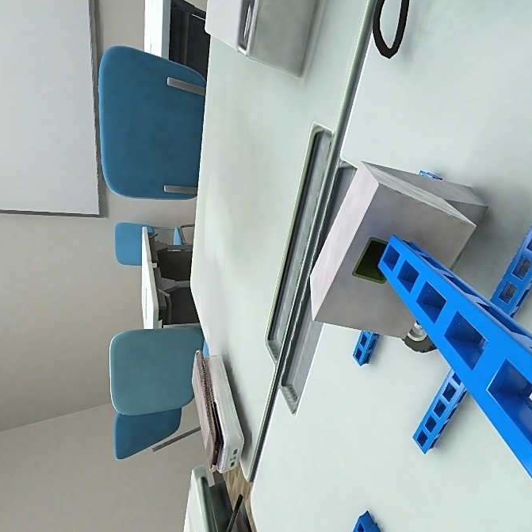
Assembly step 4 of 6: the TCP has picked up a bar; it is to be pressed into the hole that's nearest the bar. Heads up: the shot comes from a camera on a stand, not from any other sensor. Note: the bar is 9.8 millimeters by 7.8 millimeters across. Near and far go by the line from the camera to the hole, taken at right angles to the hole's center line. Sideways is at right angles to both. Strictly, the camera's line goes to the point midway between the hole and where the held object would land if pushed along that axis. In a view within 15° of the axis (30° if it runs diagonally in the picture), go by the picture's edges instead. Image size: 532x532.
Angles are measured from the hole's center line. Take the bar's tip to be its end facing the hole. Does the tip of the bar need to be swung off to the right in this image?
Yes.

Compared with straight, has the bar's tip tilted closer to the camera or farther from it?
Farther from the camera.

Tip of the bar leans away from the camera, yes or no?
Yes

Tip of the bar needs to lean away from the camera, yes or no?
No

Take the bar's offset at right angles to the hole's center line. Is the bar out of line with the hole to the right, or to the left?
right

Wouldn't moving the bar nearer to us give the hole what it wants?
No

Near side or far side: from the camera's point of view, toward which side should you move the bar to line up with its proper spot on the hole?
Far side

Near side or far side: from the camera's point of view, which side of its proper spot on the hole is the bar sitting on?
Near side
